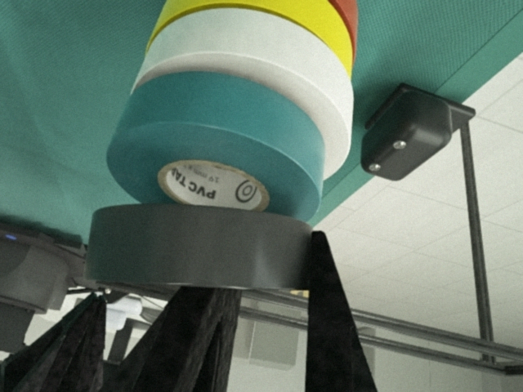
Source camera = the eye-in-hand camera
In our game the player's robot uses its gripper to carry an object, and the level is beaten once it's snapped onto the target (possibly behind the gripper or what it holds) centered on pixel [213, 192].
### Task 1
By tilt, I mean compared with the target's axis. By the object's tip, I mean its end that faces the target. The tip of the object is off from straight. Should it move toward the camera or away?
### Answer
away
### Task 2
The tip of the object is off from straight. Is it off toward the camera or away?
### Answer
toward
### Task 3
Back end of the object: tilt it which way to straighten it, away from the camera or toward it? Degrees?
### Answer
Toward the camera, 14°
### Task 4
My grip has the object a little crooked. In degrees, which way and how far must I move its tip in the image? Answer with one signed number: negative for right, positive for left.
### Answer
-9°
